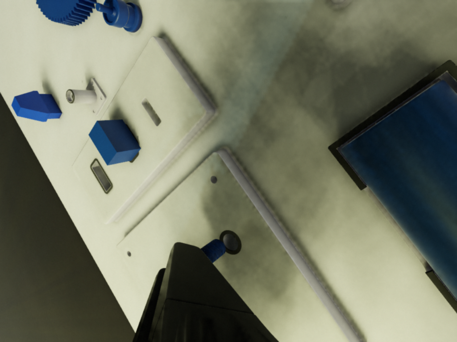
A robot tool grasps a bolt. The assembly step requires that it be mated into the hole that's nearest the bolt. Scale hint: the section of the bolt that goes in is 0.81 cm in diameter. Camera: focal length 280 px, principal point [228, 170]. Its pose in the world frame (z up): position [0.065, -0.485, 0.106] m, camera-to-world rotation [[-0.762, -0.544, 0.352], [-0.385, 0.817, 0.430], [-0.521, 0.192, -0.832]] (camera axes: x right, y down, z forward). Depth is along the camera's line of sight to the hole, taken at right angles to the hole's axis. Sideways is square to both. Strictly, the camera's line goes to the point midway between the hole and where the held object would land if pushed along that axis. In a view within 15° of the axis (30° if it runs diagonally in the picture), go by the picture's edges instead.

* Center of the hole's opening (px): [230, 242]
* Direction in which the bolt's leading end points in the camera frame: [0.52, -0.18, 0.84]
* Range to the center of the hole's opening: 14.1 cm
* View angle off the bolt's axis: 42 degrees
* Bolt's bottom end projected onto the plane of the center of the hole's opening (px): [227, 239]

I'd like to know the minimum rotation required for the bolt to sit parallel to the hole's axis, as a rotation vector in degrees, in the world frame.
[-1, 0, 0]

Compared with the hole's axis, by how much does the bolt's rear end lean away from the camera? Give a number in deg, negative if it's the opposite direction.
-1

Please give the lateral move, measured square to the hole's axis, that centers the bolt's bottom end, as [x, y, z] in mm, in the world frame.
[-1.7, 0.2, 0.0]

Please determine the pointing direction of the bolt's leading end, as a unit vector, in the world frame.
[0.00, 0.01, -1.00]

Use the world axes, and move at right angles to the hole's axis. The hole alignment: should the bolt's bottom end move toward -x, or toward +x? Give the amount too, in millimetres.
-x, 2 mm
